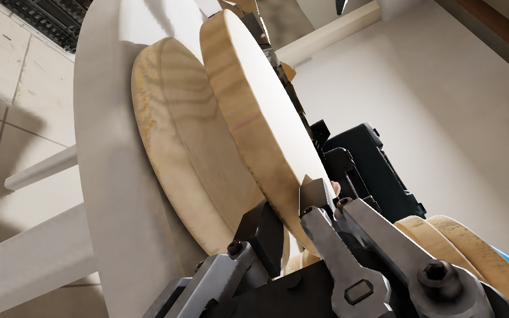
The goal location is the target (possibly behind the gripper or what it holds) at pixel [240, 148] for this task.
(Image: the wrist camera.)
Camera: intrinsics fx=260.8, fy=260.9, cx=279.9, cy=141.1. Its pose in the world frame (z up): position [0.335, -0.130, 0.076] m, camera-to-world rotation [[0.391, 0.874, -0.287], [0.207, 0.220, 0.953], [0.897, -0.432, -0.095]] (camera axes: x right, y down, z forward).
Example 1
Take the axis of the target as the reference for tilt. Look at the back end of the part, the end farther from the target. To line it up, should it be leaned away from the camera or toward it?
Away
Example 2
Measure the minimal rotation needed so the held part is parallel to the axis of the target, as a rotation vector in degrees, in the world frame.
[-5, 0, 0]
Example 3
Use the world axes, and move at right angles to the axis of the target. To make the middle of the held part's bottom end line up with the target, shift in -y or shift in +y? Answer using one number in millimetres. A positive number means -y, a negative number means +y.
+1
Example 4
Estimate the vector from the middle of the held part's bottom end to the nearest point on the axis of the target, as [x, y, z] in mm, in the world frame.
[-3.2, -1.1, 0.0]
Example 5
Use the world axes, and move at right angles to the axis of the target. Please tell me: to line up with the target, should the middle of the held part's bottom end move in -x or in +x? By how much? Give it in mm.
3 mm -x
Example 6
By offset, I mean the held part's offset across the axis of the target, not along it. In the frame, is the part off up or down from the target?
down
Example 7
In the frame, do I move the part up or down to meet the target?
up
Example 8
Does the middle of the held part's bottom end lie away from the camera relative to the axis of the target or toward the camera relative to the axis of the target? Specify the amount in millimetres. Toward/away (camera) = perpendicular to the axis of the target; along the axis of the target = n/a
Unclear from this view: probably between 4 mm toward and 11 mm away. I'd look again from closer, or from another side.
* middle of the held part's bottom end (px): (274, 136)
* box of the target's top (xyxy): [159, 36, 290, 270]
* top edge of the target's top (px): (187, 42)
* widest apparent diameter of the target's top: 259 px
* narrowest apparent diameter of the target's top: 70 px
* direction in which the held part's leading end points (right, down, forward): [-0.88, 0.44, 0.18]
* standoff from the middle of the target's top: 32 mm
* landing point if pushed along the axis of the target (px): (241, 152)
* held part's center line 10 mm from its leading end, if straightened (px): (285, 131)
